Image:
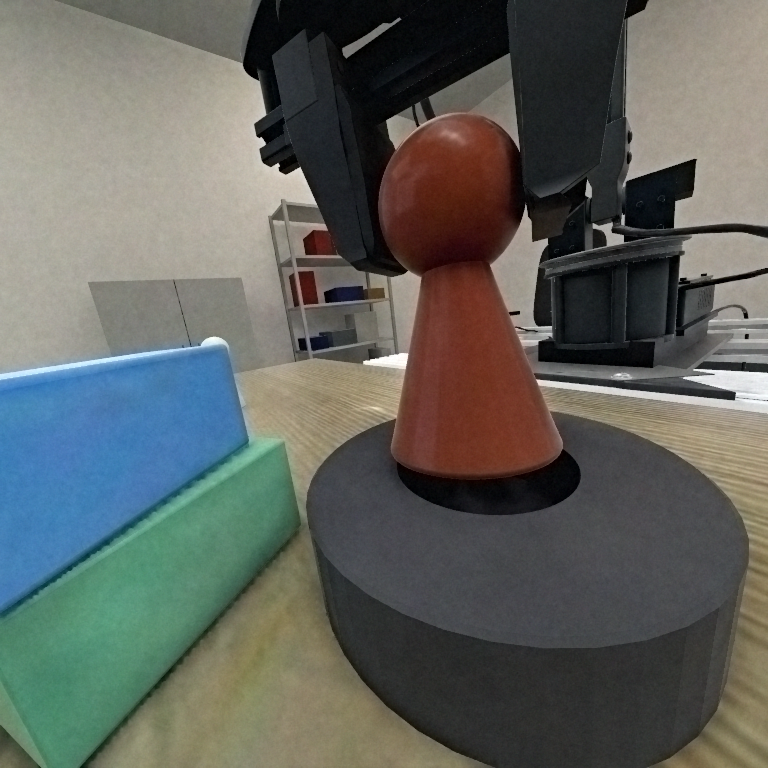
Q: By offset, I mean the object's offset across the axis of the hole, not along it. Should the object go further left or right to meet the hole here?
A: right
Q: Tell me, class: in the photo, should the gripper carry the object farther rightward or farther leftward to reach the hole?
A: It should carry it farther rightward.
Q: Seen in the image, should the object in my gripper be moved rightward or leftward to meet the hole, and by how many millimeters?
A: Rightward, 2.2 mm
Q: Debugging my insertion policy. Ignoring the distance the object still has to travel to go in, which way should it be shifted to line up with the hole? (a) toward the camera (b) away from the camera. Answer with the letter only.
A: b
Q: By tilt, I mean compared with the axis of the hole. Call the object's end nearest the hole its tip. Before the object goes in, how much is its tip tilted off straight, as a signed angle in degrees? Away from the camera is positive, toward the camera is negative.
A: -6.2°
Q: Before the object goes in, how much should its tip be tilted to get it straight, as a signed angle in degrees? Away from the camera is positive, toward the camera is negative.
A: +6.2°
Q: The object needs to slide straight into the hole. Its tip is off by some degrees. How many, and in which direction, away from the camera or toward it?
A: 6.2 degrees, toward the camera.
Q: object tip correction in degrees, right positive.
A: -1.8
